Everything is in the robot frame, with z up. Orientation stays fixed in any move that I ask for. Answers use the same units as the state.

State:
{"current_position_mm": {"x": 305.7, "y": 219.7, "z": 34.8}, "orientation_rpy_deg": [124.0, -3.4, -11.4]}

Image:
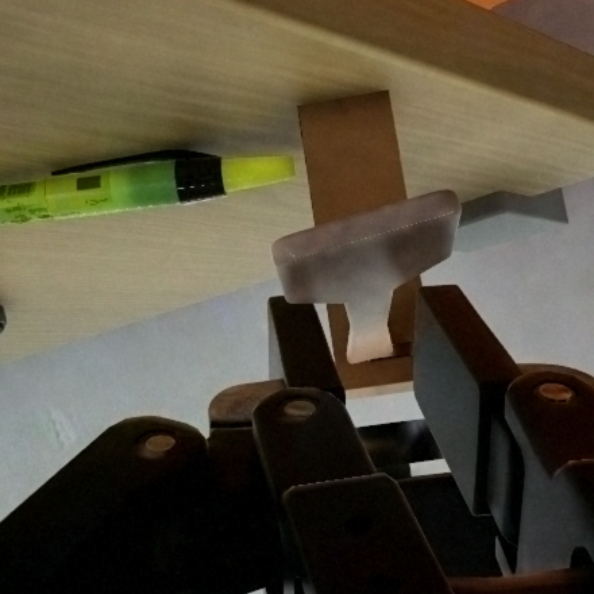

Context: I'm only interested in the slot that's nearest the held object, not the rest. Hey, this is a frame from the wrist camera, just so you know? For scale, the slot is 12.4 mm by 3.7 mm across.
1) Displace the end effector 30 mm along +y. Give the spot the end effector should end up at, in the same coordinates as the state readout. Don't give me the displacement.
{"x": 305.7, "y": 249.7, "z": 34.8}
